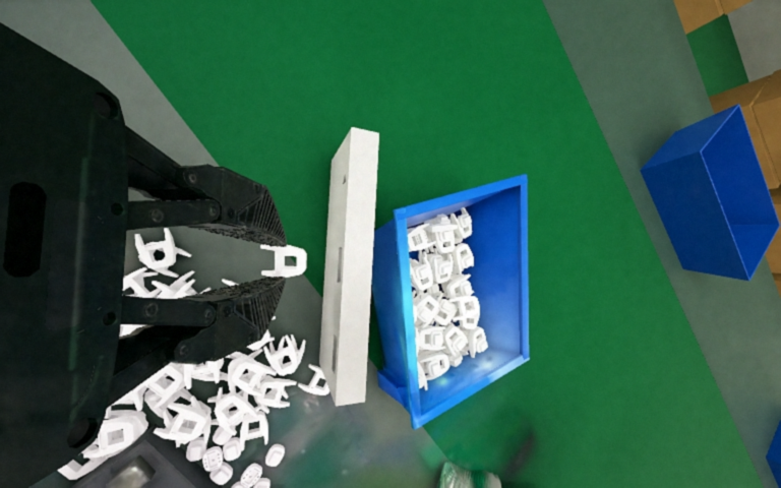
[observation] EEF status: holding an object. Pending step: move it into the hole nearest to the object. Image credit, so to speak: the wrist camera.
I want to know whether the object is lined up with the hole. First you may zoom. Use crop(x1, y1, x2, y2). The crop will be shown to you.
crop(230, 200, 380, 350)
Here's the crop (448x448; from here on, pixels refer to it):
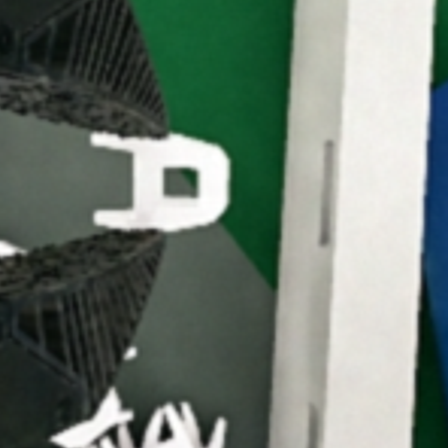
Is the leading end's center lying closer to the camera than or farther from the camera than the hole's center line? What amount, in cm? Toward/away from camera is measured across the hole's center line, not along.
Hard to tell from this view: somewhere between 1.60 cm closer and 0.10 cm farther. I'd look again from closer, or from another side.
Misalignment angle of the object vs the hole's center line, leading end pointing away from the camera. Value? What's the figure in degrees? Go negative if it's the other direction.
-13.2
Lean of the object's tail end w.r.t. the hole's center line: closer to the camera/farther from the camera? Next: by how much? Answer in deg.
Farther, 13.2°
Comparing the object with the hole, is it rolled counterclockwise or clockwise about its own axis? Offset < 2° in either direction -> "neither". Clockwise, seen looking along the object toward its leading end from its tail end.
Clockwise
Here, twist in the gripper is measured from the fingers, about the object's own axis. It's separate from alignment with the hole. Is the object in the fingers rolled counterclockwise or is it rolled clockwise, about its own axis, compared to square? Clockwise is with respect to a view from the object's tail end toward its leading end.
Clockwise
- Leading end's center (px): (226, 184)
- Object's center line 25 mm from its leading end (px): (115, 180)
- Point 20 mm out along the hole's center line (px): (247, 191)
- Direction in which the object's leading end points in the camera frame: [0.99, 0.05, 0.15]
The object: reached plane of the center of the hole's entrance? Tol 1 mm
No
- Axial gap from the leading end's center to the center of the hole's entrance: 2.62 cm
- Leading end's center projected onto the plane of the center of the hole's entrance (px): (335, 188)
